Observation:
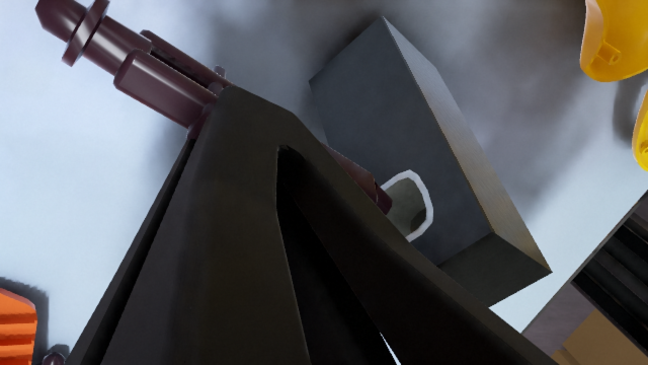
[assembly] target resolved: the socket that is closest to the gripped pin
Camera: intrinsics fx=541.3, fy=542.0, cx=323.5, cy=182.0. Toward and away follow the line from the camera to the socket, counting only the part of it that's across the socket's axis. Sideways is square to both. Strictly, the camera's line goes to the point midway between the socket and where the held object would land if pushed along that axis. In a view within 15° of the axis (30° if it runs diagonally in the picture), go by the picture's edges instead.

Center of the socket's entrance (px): (399, 209)
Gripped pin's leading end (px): (382, 208)
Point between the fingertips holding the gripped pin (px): (246, 116)
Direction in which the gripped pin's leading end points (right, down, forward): [0.77, 0.46, 0.44]
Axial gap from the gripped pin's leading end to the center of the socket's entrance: 7.3 mm
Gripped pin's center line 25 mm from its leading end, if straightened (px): (292, 156)
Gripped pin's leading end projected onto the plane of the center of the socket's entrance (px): (403, 220)
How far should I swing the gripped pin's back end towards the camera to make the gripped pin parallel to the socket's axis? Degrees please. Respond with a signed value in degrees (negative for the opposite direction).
15
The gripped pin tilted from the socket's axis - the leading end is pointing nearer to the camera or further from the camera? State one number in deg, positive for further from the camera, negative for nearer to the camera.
-15
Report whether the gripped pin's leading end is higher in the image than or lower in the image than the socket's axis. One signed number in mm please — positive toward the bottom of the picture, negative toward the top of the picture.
1.6
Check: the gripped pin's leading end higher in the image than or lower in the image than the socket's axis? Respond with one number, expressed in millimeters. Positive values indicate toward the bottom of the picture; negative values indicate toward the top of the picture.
1.6
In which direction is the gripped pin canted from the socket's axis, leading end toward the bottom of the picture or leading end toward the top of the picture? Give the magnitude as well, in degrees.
Down, 1°
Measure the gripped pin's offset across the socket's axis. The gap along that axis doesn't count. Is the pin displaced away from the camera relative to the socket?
No
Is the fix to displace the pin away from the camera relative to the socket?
Yes
